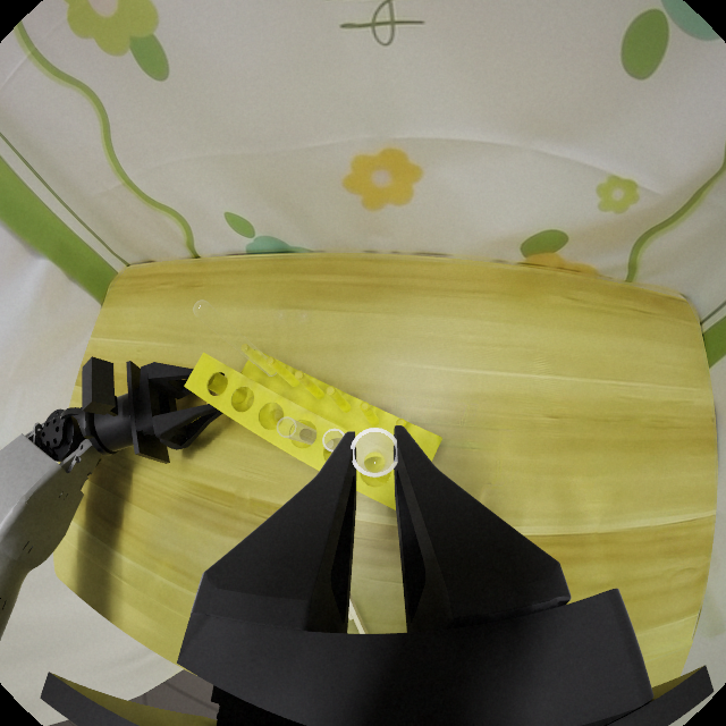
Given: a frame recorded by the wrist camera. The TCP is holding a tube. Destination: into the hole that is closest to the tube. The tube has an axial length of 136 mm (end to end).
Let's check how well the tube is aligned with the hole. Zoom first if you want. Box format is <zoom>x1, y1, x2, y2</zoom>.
<zoom>330, 390, 450, 510</zoom>
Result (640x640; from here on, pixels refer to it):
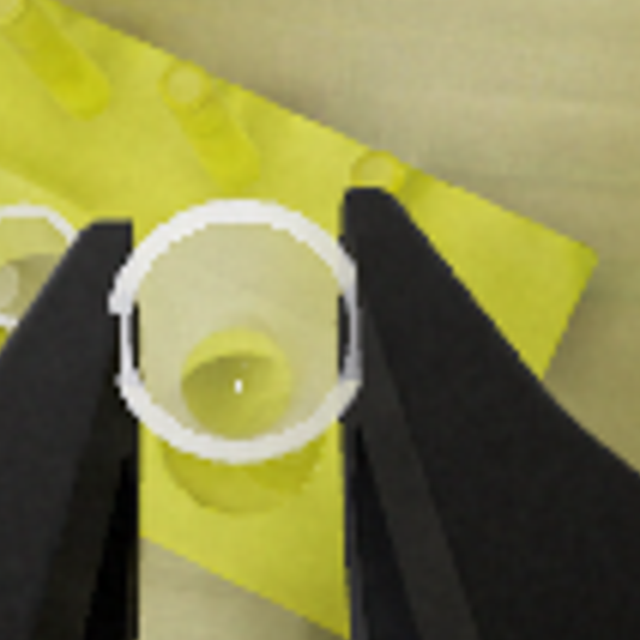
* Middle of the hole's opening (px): [241, 433]
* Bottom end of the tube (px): [236, 384]
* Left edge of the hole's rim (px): [158, 434]
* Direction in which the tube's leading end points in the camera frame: [0.03, 0.31, 0.95]
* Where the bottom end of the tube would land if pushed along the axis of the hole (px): [248, 389]

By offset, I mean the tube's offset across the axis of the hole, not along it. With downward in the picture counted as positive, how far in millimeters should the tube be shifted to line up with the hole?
+6.2 mm

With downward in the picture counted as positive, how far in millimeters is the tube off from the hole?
-6.2 mm

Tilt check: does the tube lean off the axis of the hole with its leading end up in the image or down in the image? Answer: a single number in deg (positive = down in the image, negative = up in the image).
-2

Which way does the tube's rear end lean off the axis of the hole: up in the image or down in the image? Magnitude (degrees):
2° down

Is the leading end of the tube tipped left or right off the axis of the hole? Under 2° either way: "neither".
Left

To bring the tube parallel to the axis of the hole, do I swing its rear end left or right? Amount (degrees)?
6° left
